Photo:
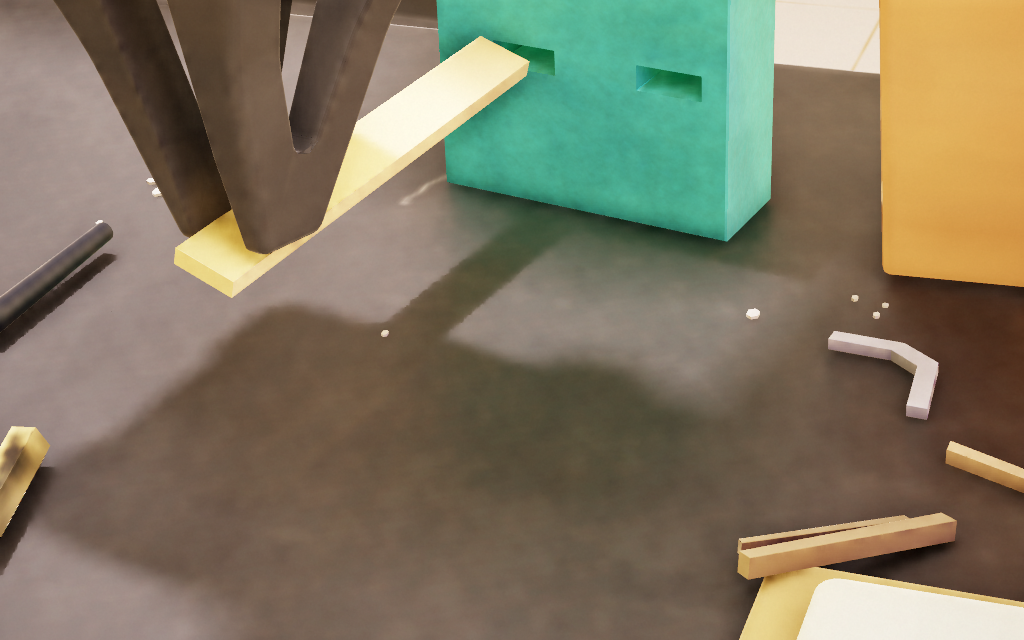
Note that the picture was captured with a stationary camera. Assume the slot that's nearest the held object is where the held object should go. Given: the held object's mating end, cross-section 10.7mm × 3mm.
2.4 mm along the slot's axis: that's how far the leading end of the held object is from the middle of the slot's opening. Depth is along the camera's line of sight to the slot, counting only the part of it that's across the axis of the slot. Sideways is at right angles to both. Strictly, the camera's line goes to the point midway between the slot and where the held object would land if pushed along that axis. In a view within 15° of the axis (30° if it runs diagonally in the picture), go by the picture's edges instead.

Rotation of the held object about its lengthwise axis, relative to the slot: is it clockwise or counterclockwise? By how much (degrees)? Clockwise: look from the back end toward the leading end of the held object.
Clockwise, 16°

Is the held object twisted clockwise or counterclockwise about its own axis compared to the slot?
Clockwise

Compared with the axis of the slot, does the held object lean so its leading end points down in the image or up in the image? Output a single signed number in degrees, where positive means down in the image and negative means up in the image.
0

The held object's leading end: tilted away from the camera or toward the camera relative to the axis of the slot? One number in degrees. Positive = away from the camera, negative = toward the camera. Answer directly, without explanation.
-1

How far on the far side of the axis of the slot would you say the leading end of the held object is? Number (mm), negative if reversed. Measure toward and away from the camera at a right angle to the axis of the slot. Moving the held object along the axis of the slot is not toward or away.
1.4

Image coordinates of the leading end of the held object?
(504, 55)

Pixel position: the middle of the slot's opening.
(523, 57)

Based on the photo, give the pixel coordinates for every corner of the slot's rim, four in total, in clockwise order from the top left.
(492, 40), (554, 50), (555, 75), (493, 64)

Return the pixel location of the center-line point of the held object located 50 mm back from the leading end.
(344, 168)

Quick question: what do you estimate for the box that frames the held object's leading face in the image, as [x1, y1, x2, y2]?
[477, 35, 531, 74]

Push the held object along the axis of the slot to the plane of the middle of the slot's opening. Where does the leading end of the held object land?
(511, 50)

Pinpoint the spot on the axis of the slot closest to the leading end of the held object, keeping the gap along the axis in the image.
(517, 62)
